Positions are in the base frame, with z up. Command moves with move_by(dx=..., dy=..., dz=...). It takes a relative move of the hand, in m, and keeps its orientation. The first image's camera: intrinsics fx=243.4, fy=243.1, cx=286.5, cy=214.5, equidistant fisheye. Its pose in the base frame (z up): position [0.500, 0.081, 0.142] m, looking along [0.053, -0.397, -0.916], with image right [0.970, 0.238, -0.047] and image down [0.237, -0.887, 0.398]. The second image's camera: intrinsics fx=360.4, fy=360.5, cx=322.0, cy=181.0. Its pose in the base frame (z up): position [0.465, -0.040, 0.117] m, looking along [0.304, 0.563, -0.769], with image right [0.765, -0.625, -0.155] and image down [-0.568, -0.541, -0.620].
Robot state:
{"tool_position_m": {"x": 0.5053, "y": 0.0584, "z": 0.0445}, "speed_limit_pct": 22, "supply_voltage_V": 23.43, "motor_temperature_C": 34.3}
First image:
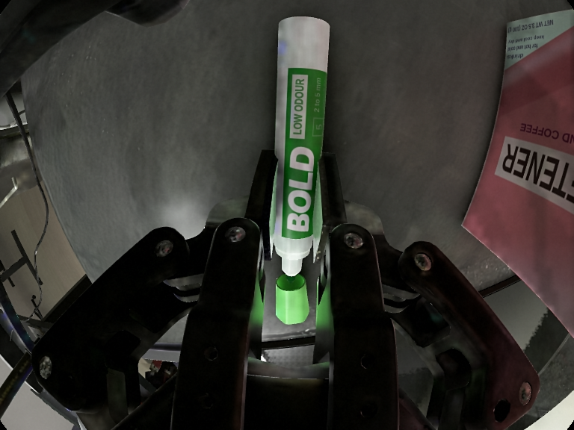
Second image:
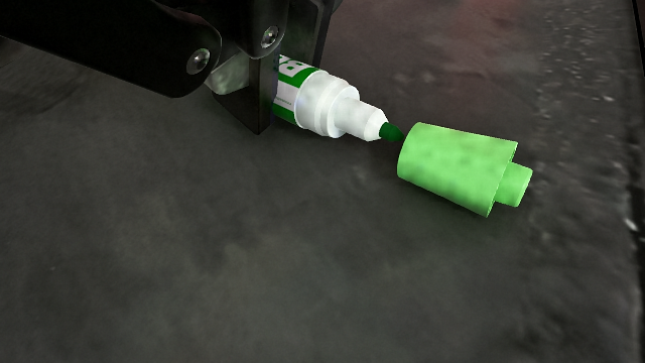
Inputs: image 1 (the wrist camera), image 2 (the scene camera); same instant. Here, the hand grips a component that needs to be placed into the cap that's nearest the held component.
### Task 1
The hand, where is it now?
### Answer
{"x": 0.5053, "y": 0.0584, "z": 0.0445}
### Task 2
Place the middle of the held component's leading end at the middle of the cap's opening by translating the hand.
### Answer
move_by(dx=0.0004, dy=-0.0021, dz=-0.0035)
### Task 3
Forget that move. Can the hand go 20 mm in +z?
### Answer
move_by(dx=0.0000, dy=0.0000, dz=0.0200)
